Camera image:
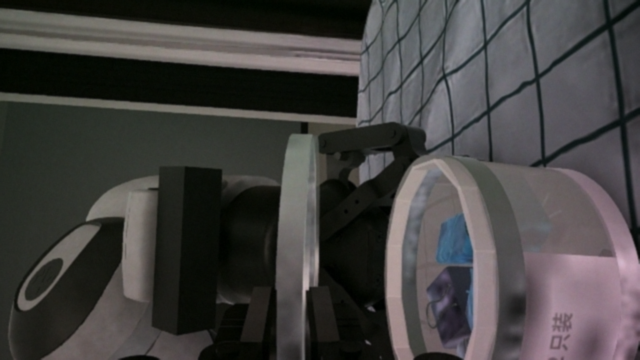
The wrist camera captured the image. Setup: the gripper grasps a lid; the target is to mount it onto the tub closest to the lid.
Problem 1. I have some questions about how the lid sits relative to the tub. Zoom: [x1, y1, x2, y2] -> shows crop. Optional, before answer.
[170, 0, 530, 360]
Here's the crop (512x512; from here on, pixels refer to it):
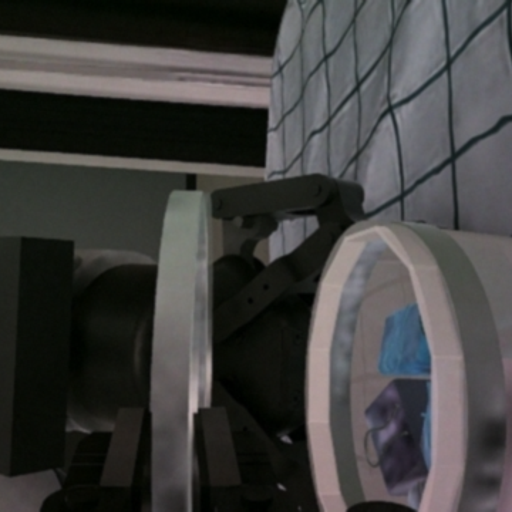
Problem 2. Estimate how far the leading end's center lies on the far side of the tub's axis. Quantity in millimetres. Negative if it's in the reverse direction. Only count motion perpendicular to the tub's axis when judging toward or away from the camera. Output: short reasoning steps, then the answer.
Leading end at [206, 387], tub at [358, 392]
Gap along the axis ≈ 44.6 mm
Pushed straight on, it lands at [367, 390]
Its miss has a component of 9.6 px towards the camera
Scale that way ≈ 1.33 px/mm
Offset = 9.6 / 1.33 = 7.2 mm
=> -7.2
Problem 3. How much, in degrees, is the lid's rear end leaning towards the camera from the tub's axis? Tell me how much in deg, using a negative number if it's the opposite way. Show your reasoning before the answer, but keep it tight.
If it were straight, the lid would be seen about 80° from end-on
It's seen about 92° from end-on
Its rear end leans 92 - 80 = 12° away from the camera, so its leading end points towards the camera
=> -12
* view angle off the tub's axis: 69 degrees
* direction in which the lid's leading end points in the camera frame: [1.00, 0.02, -0.03]
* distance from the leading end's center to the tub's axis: 7.3 mm
